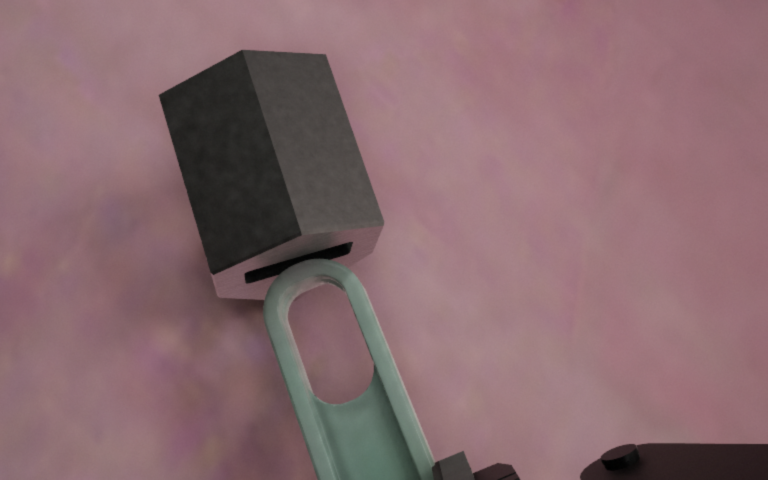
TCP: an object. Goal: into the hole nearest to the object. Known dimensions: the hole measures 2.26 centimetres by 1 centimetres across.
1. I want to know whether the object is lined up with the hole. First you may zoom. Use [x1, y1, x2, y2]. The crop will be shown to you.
[90, 120, 420, 450]
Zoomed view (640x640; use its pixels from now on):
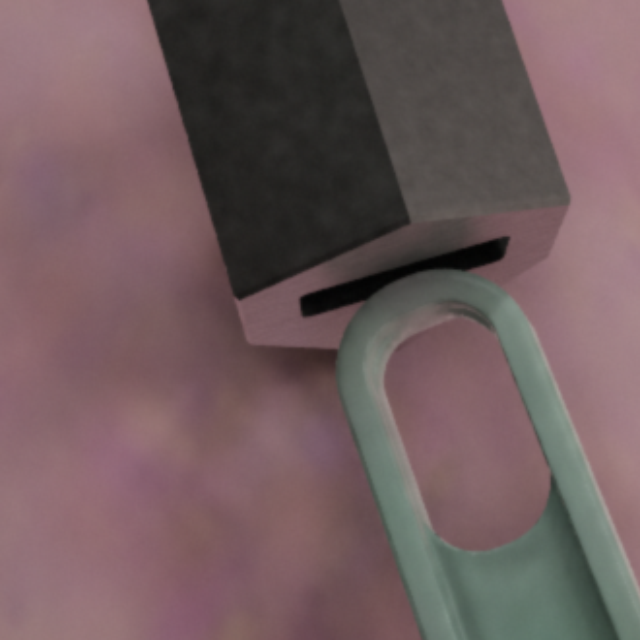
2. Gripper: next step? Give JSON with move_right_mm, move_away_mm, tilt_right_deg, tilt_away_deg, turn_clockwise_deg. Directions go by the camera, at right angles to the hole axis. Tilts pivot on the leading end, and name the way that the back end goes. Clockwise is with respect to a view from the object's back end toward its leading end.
{"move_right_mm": -0.2, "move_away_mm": -0.7, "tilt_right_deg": -3, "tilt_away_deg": 3, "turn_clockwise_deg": 13}
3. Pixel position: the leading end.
(409,285)
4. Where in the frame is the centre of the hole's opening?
(405,277)
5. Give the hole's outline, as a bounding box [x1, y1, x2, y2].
[298, 234, 511, 319]
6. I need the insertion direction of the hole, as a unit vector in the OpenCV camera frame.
[-0.32, -0.92, 0.23]
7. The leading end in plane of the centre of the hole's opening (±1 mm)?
Yes
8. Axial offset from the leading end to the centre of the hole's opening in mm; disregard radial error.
0.8 mm
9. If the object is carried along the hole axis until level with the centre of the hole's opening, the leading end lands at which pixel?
(407,278)
